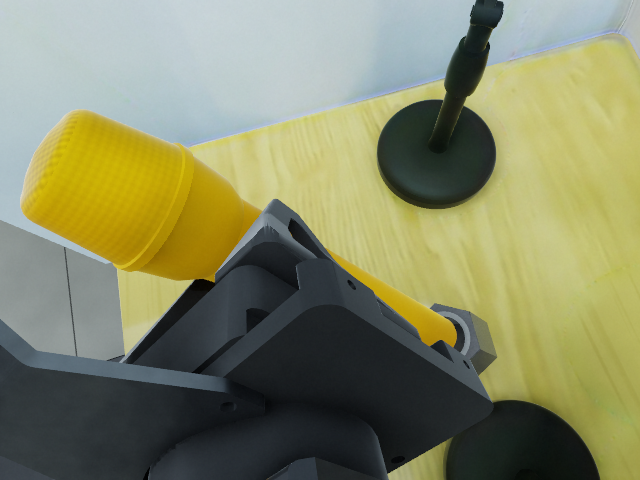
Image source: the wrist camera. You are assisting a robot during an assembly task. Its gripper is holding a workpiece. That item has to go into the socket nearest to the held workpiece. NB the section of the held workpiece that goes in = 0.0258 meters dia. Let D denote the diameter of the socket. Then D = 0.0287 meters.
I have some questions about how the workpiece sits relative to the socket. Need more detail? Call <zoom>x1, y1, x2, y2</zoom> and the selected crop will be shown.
<zoom>400, 280, 500, 380</zoom>
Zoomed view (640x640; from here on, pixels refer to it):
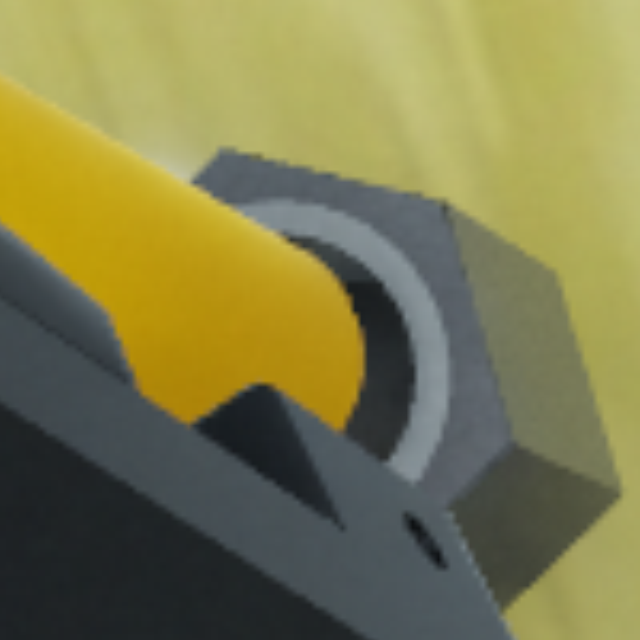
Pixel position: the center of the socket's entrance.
(275,371)
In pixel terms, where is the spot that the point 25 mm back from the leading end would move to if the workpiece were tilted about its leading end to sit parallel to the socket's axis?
(160,320)
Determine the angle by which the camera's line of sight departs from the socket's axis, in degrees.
23 deg
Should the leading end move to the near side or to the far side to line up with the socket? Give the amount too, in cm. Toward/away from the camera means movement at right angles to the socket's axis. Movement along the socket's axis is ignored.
near side, 0.02 cm
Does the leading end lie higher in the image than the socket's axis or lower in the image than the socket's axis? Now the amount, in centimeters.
higher, 0.01 cm
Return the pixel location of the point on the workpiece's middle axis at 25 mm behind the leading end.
(133,306)
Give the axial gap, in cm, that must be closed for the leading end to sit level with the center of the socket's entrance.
0.35 cm
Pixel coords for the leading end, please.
(260,364)
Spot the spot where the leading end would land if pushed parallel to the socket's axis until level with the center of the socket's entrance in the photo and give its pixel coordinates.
(273,370)
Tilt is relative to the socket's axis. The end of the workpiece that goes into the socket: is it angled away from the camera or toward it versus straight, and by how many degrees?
Toward the camera, 7°
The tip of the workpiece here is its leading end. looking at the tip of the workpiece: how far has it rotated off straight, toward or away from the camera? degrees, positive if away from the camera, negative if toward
-7°
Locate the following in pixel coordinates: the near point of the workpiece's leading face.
(360,408)
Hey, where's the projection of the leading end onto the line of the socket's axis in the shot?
(262,366)
